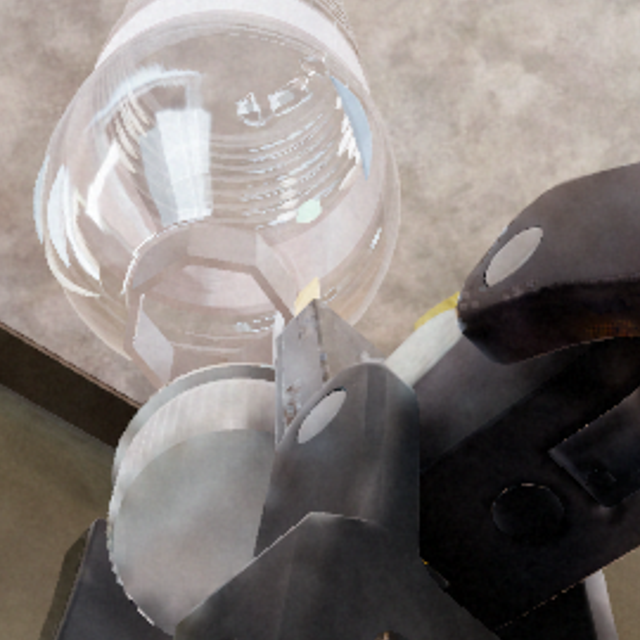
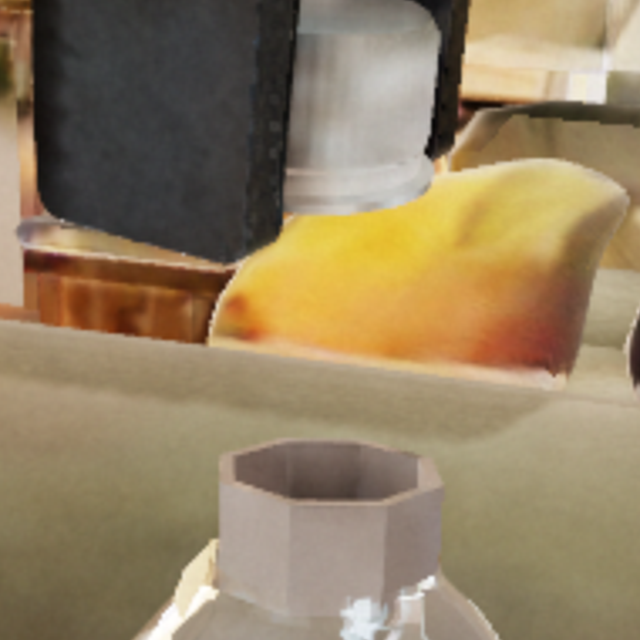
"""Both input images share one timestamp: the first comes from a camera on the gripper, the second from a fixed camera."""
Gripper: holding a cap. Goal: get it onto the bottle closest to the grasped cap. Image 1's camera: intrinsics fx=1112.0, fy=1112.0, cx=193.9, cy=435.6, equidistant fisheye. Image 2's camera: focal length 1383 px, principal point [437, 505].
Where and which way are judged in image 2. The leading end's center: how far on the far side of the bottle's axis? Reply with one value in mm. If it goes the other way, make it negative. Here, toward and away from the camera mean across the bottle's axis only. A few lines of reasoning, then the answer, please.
Image 2: leading end at [279, 164], bottle at [330, 469]
Image 1: leading end at [242, 486], bottle at [208, 333]
Let g be the gap along the axis, d the offset away from image 2's camera, and s the offset to the right in image 2
s ≈ -6.1 mm
In image 2 it looks 29.9 mm out along the axis: 0.95 g + 0.3 d + 0.01 s = 29.9
In image 1 it looks 17.3 mm out along the axis: 0.48 g + 0.87 d - 0.13 s = 17.3
Solving: g = 30.9 mm, d = 1.9 mm
So: 1.9

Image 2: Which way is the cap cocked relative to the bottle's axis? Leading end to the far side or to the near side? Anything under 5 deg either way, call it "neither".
far side
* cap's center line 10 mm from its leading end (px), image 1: [241, 524]
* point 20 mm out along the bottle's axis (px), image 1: [200, 410]
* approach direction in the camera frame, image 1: [0.06, -0.55, 0.83]
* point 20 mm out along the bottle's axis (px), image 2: [337, 279]
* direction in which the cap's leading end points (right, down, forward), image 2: [-0.12, 0.86, 0.50]
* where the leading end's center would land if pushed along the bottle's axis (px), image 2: [272, 461]
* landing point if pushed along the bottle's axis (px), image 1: [247, 356]
